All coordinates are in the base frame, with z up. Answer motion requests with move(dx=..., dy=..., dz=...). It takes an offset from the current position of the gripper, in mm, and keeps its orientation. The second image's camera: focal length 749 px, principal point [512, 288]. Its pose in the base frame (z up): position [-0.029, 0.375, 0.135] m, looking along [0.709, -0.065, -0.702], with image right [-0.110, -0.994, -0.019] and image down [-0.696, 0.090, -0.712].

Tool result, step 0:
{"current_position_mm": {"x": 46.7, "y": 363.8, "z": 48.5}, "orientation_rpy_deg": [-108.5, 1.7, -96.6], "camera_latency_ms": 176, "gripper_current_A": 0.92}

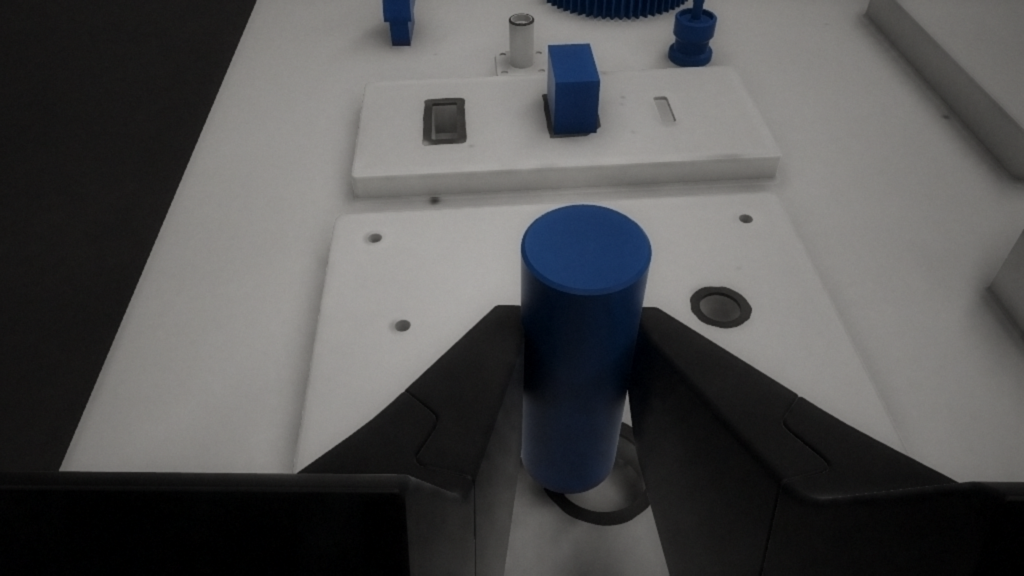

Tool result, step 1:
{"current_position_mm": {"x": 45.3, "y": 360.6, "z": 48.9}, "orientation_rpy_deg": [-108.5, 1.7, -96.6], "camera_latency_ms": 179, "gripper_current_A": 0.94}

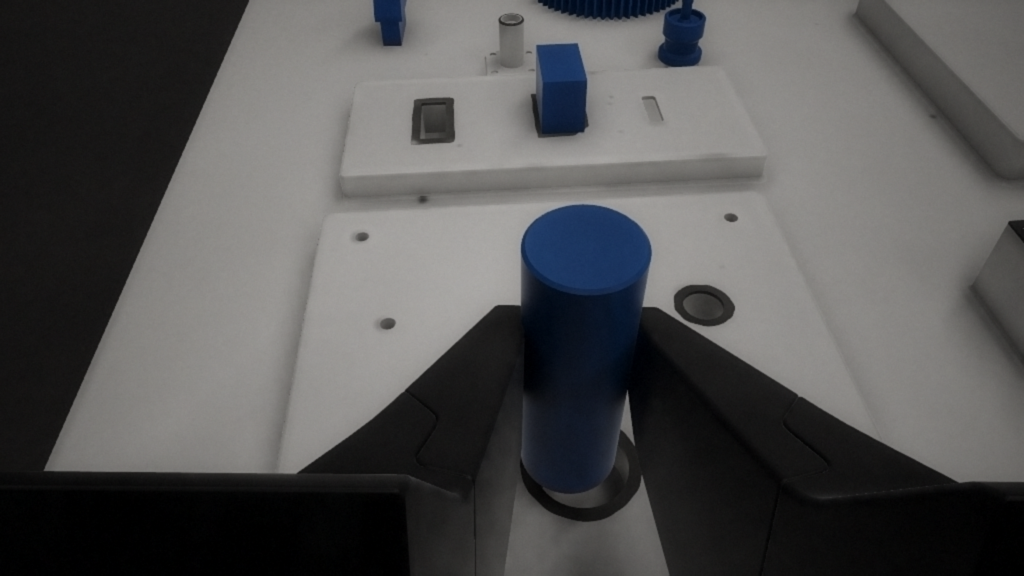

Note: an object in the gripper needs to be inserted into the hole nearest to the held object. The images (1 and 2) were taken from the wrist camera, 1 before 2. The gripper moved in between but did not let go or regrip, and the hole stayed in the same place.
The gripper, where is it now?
{"x": 45.3, "y": 360.6, "z": 48.9}
